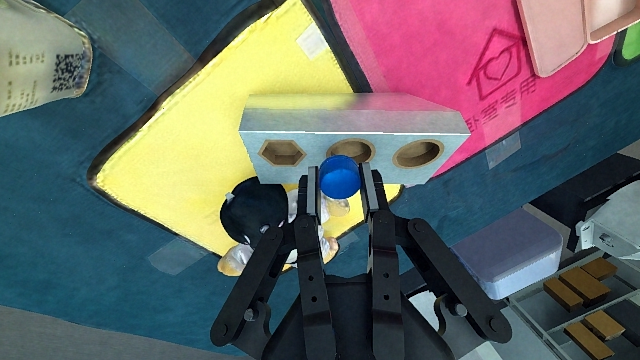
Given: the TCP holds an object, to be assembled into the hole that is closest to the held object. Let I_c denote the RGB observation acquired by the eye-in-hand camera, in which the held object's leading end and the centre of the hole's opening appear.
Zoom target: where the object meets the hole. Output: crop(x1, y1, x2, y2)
crop(280, 70, 400, 190)
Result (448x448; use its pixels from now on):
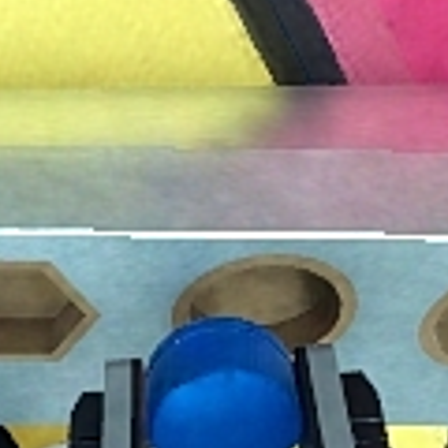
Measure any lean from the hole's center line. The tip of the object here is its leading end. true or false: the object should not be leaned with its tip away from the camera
true
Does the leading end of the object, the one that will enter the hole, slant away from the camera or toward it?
away
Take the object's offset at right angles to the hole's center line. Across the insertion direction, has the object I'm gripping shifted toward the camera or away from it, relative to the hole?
It has shifted toward the camera.
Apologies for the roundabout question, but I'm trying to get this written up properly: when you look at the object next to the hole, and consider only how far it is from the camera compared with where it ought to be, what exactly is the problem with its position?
It's too close to the camera
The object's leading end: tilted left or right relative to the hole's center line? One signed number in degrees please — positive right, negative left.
-1
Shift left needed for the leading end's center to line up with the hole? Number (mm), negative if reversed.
-10.7
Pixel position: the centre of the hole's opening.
(263, 316)
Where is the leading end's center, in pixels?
(218, 376)
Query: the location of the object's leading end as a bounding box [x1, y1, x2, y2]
[145, 315, 292, 431]
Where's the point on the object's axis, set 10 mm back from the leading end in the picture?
(221, 408)
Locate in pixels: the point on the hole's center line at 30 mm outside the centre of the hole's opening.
(277, 434)
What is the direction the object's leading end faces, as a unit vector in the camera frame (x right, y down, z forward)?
[0.02, -0.65, 0.76]
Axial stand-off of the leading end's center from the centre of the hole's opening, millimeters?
19.8 mm
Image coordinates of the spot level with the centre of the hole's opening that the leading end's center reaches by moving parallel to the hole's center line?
(213, 300)
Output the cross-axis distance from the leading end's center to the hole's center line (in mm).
13.3 mm
